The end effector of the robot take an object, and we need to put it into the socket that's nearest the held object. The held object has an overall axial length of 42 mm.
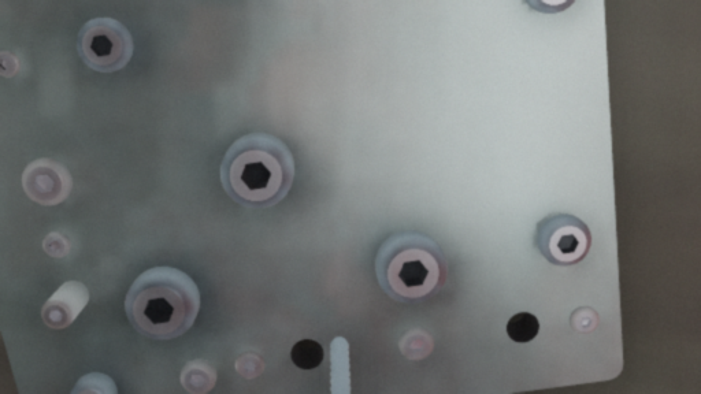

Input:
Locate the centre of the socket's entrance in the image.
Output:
(307, 354)
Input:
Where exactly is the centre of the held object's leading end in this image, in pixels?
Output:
(339, 343)
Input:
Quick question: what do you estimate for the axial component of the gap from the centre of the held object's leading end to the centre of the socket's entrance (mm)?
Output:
7
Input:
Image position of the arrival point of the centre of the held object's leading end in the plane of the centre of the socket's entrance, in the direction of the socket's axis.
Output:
(338, 327)
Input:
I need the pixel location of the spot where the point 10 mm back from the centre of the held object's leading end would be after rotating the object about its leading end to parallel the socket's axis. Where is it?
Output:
(340, 370)
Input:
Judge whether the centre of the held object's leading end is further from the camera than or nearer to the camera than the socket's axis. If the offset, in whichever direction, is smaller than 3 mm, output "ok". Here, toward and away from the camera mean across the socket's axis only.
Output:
nearer
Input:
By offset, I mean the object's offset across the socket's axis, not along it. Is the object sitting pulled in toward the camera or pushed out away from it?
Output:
Pulled in toward the camera, 5 mm.
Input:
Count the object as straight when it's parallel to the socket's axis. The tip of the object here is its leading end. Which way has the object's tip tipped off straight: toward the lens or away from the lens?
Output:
Toward the lens, by 11.4°.
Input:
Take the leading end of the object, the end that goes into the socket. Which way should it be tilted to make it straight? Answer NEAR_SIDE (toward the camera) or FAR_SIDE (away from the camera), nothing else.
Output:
FAR_SIDE
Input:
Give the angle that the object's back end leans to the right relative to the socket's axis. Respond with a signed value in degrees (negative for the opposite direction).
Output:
0.1
